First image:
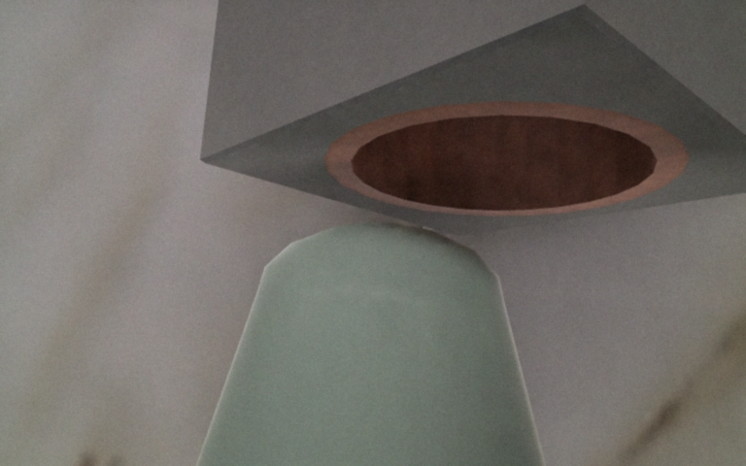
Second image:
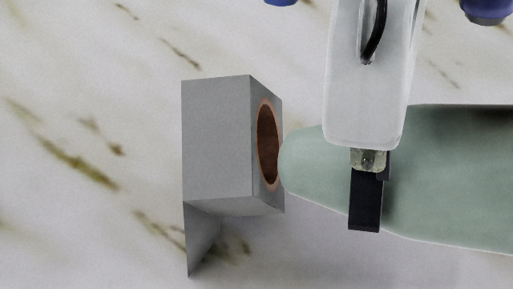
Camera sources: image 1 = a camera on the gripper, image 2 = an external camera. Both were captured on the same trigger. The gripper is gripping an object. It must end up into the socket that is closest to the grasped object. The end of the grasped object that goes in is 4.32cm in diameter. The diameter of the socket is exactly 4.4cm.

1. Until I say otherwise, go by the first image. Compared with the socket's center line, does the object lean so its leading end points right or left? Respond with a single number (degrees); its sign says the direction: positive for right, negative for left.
1

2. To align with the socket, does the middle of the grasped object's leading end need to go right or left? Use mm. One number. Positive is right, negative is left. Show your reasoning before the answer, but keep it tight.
Leading end at (385, 222), socket at (497, 173)
Gap along the axis ≈ 8.5 mm
Pushed straight in, it lands at (388, 168)
Its miss has a component of 109.1 px left
Scale that way ≈ 6.66 px/mm
Offset = 109.1 / 6.66 = 16.4 mm
=> 16.4

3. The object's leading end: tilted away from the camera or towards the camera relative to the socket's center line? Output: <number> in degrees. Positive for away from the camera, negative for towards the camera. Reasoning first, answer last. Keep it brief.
If it were straight, the object would be seen about 77° from end-on
It's seen about 87° from end-on
Its rear end leans 87 - 77 = 10° away from the camera, so its leading end points towards the camera
=> -10

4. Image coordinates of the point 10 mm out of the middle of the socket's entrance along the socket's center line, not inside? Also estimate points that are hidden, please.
(496, 237)

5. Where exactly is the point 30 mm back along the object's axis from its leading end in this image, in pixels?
(374, 426)

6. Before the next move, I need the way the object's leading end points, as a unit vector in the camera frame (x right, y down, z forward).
[0.06, -1.00, 0.04]

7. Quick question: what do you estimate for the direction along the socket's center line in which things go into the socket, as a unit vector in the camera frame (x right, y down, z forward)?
[0.05, -0.97, 0.22]

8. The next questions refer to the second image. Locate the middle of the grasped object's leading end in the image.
(278, 160)

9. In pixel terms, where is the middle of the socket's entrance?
(268, 144)

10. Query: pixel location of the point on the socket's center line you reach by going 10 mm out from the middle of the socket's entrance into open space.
(286, 142)

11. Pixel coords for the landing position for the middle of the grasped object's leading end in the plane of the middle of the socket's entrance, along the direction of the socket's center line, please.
(262, 161)

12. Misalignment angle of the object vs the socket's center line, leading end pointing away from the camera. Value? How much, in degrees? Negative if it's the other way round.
-5

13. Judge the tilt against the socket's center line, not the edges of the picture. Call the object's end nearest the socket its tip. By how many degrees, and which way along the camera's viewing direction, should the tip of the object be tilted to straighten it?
5° away from the camera

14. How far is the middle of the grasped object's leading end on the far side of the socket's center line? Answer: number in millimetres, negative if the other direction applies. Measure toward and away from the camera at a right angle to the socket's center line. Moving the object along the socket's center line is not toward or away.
-13.8

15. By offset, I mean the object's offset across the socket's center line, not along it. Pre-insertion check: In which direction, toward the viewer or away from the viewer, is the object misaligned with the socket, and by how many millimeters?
Toward the viewer, 13.8 mm
